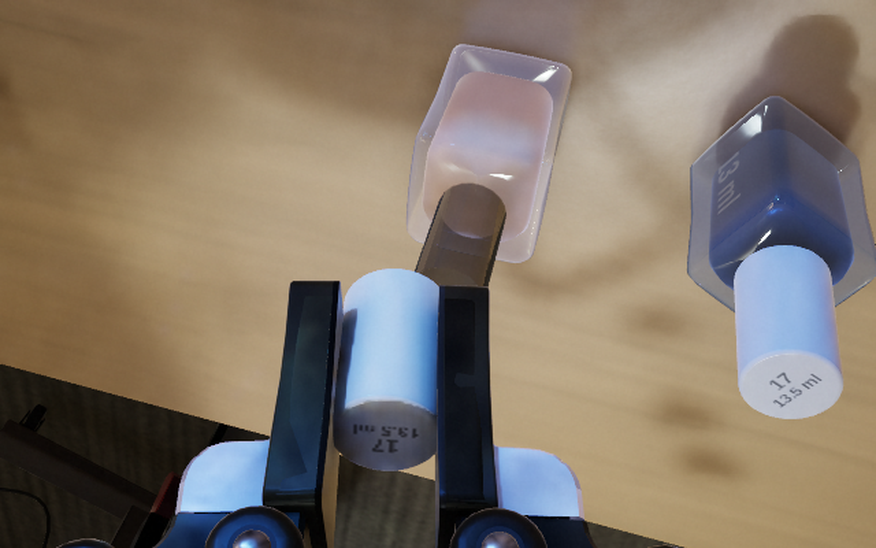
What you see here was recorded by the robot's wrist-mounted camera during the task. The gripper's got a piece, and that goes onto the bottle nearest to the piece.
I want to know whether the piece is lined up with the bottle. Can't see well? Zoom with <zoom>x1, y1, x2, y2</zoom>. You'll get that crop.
<zoom>240, 160, 540, 460</zoom>
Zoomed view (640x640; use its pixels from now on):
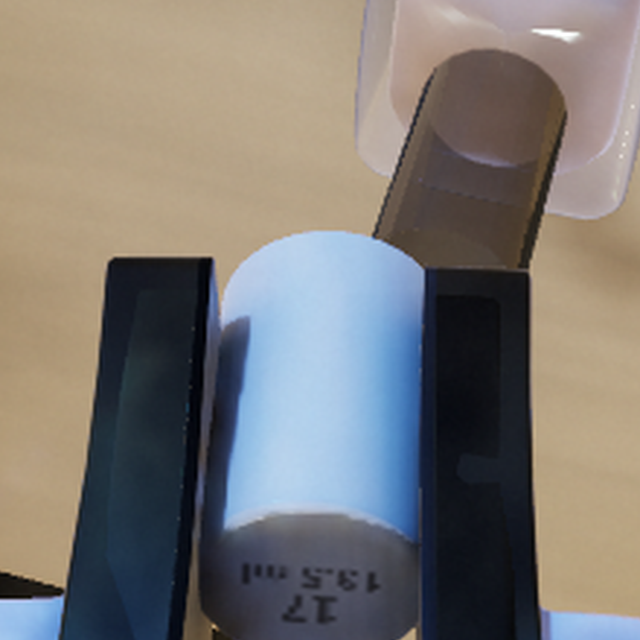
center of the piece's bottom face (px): (333, 315)
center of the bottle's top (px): (439, 291)
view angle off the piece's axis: 42°
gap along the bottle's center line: 8.1 mm
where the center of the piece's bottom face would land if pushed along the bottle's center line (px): (357, 248)

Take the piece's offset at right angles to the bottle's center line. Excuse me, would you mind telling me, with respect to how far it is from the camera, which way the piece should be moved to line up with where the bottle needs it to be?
Farther from the camera

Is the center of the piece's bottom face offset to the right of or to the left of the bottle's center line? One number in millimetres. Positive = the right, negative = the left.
-7.4

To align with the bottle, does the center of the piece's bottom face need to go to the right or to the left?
right

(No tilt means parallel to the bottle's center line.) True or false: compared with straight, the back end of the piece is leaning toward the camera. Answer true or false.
true

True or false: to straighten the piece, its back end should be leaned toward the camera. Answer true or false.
false

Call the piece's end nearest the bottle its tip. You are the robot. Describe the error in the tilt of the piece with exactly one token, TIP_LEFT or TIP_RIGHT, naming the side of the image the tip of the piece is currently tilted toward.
TIP_LEFT
